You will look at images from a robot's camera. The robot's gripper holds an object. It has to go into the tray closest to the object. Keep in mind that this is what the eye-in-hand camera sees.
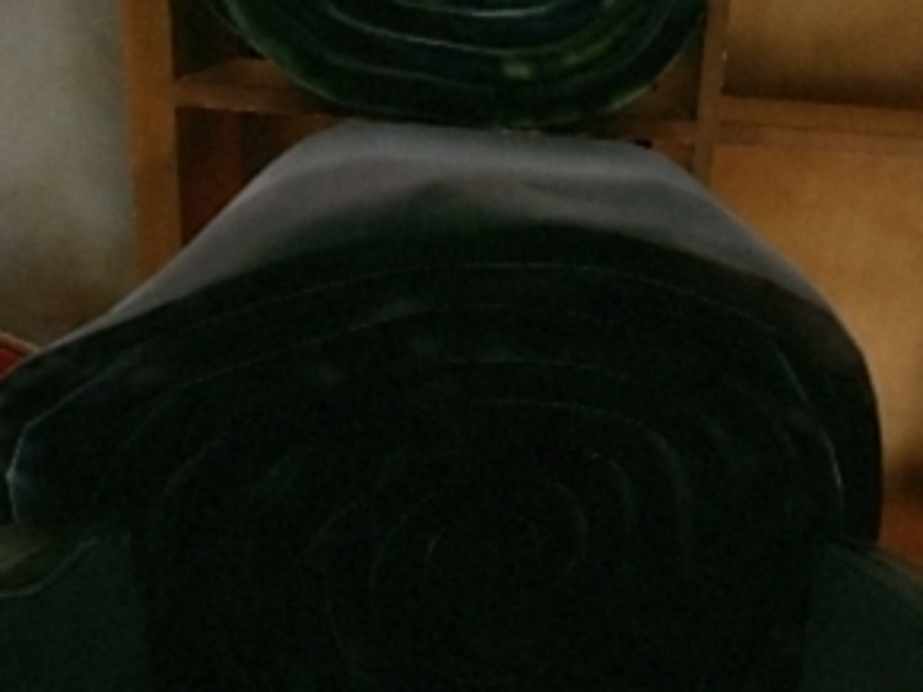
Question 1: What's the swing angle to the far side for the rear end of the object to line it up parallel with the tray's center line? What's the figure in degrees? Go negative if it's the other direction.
1
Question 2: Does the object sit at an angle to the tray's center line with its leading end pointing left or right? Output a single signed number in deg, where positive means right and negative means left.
0
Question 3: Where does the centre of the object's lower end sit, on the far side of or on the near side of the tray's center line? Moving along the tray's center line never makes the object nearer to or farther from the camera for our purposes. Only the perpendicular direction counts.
Near side
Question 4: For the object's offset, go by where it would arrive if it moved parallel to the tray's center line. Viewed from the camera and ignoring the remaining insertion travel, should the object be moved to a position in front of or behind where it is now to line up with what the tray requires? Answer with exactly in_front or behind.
behind
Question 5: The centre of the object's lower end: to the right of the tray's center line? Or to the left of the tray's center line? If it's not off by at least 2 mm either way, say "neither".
Right
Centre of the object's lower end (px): (481, 384)
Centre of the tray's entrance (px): (434, 366)
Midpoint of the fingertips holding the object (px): (492, 486)
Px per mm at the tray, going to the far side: 5.6
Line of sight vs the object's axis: 20°
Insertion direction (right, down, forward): [-0.08, -0.35, 0.93]
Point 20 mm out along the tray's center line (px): (427, 410)
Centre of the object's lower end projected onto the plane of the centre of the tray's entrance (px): (482, 361)
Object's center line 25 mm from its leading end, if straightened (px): (479, 448)
